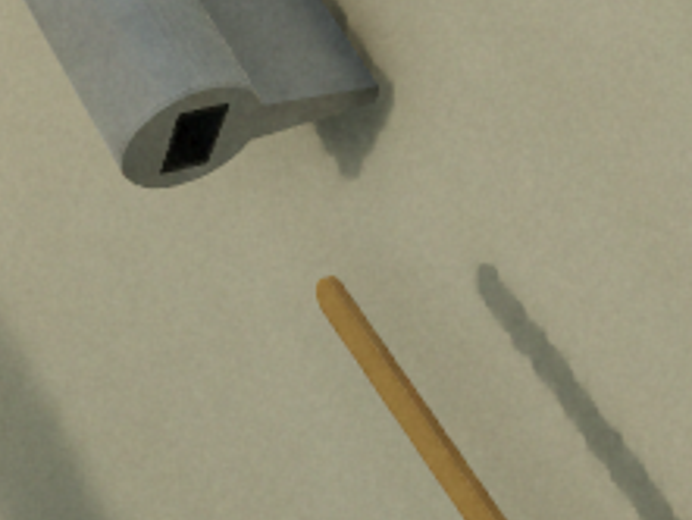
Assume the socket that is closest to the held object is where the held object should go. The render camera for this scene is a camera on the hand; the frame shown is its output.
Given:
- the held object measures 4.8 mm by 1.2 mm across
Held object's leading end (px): (321, 281)
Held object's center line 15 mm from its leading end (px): (400, 396)
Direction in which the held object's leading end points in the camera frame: [-0.55, -0.77, 0.32]
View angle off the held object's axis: 67°
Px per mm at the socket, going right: 9.2
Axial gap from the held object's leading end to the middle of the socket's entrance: 22.1 mm
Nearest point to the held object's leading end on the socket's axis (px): (291, 302)
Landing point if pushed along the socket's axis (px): (221, 119)

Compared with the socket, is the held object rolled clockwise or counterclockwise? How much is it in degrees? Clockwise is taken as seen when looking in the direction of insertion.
Unclear from this view: probably between 3° clockwise and 29° counterclockwise. A closer look or another angle would help.

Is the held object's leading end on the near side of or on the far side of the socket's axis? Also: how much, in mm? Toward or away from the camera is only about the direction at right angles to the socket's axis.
0.8 mm to the near side

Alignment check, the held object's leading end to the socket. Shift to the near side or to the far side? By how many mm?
0.8 mm to the far side

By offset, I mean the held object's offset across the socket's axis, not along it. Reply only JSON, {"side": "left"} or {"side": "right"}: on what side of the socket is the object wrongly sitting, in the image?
{"side": "right"}

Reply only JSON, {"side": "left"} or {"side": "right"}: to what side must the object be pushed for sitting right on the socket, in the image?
{"side": "left"}

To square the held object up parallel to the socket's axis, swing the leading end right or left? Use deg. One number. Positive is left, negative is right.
-3
